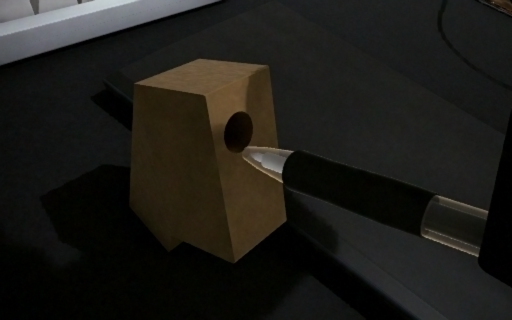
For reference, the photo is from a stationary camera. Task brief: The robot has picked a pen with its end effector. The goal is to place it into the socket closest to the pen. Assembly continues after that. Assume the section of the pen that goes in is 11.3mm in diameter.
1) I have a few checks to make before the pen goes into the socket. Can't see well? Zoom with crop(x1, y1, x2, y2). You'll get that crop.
crop(170, 0, 380, 210)
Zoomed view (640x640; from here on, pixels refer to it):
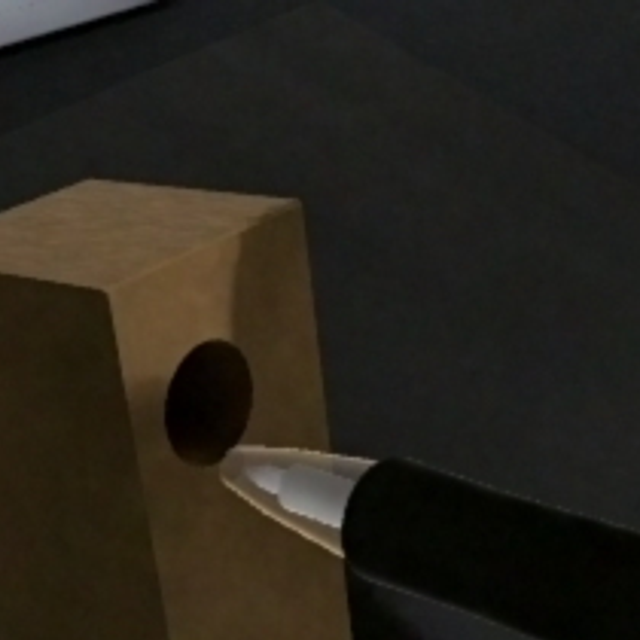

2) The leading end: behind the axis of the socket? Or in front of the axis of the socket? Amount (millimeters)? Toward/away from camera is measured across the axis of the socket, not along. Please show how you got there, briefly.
Leading end at (231, 465), socket at (210, 403)
Gap along the axis ≈ 6.0 mm
Pushed straight in, it lands at (185, 453)
Its miss has a component of 12.1 px toward the viewer
Scale that way ≈ 6.69 px/mm
Offset = 12.1 / 6.69 = 1.8 mm
Answer: 1.8 mm in front

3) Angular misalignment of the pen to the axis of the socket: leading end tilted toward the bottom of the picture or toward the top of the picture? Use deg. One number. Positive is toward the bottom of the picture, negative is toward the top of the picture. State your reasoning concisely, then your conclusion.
Leading end at (231, 465)
30 mm back along its center line: (501, 557)
If it were straight, that would be at (501, 533)
The difference has a component of 23.6 px toward the bottom of the picture
At about 11.97 px/mm, that's 23.6 / 11.97 = 2.0 mm
Its rear end leans asin(2.0 / 30) = 4° that way, so its leading end points toward the top of the picture
Answer: -4

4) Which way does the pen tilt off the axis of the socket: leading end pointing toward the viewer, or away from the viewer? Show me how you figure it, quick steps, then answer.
Leading end at (231, 465)
30 mm back along its center line: (501, 557)
If it were straight, that would be at (501, 533)
The difference has a component of 7.1 px away from the viewer
At about 5.88 px/mm, that's 7.1 / 5.88 = 1.2 mm
Its rear end leans asin(1.2 / 30) = 2° that way, so its leading end points toward the viewer
Answer: toward

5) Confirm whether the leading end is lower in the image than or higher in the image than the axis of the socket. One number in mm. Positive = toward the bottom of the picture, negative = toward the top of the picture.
5.4
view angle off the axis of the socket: 49°
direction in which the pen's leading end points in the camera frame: [-0.77, -0.27, 0.58]
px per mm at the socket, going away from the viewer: 6.6
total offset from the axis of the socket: 5.7 mm
